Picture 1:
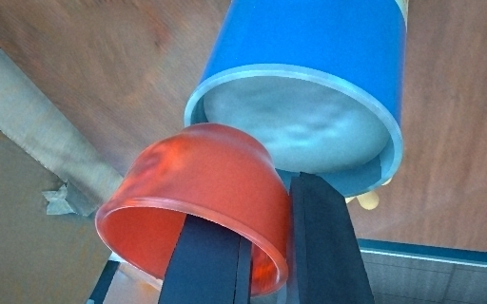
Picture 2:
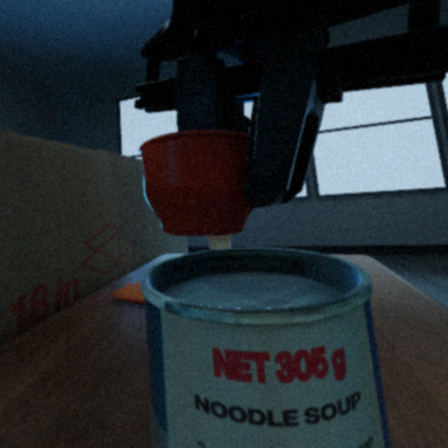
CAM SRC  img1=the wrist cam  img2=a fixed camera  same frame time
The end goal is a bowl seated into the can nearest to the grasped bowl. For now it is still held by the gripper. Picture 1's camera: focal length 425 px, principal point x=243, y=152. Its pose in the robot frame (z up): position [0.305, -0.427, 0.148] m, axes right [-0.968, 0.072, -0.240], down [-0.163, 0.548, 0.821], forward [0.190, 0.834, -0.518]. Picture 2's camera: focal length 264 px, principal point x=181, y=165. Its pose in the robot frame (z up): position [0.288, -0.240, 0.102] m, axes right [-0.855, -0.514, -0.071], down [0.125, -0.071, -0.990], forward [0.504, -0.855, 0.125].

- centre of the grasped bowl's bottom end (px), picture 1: x=224, y=154
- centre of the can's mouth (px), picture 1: x=287, y=148
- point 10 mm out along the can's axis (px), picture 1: x=280, y=176
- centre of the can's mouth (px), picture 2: x=245, y=267
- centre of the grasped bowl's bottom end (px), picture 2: x=203, y=234
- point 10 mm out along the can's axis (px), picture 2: x=241, y=234
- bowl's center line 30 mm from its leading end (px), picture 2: x=200, y=154
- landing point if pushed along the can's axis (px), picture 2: x=205, y=260
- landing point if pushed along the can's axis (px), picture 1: x=232, y=128

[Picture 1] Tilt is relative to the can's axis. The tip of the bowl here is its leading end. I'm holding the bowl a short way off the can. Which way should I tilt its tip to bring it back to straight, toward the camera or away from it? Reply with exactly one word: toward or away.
toward

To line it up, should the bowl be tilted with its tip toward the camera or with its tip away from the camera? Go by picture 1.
Tilt it 6° with its tip toward the camera.

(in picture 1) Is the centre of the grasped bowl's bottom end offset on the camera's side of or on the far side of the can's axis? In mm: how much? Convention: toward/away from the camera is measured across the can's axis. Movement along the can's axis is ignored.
camera's side, 2.2 mm

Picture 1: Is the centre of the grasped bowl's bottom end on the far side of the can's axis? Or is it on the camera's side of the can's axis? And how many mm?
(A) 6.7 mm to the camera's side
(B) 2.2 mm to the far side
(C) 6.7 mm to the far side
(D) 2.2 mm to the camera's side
D

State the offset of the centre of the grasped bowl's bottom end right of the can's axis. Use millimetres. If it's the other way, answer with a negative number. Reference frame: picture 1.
-17.0

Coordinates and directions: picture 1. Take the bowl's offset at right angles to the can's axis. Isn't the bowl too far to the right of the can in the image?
No

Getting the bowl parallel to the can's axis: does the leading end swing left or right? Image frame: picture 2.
right

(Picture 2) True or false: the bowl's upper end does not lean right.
false

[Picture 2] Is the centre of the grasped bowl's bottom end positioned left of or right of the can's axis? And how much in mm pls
left, 12.8 mm
